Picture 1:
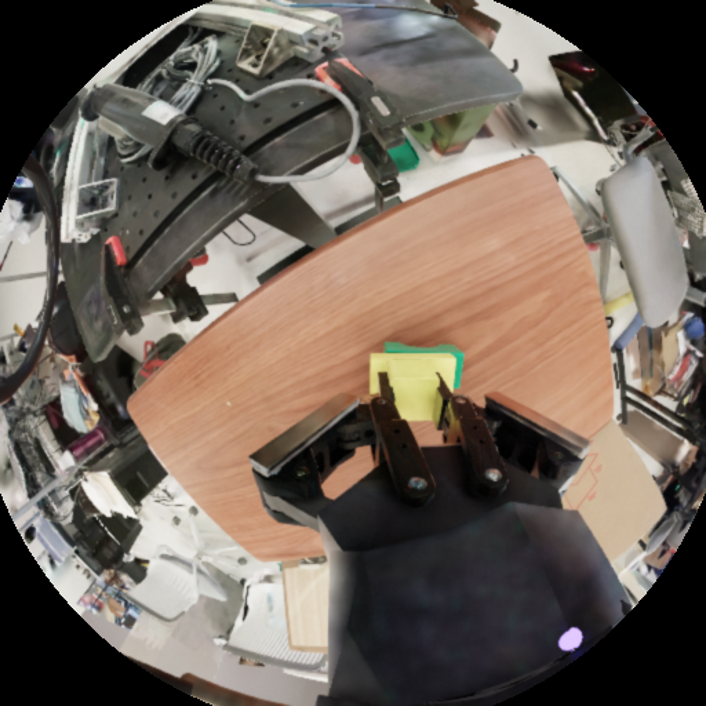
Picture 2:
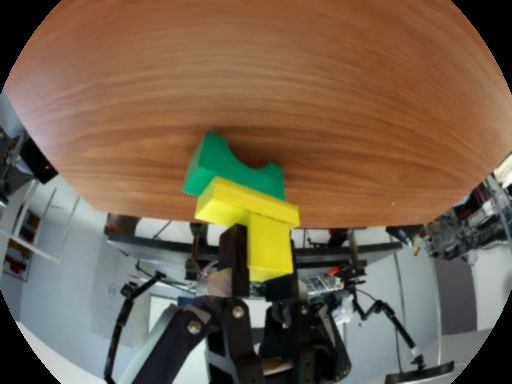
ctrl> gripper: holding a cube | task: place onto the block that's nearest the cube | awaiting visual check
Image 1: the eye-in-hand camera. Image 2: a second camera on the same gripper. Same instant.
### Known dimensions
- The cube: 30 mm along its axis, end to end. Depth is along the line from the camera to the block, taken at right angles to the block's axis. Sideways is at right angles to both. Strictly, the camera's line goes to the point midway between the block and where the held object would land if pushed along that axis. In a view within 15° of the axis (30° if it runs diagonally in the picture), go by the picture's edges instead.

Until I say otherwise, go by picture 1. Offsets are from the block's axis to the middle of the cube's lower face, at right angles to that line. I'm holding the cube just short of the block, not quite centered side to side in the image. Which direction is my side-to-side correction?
Rightward.
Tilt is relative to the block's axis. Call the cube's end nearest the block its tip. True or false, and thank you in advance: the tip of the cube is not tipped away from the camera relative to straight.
True
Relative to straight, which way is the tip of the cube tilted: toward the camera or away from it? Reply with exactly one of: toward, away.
toward
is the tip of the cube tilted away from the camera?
no
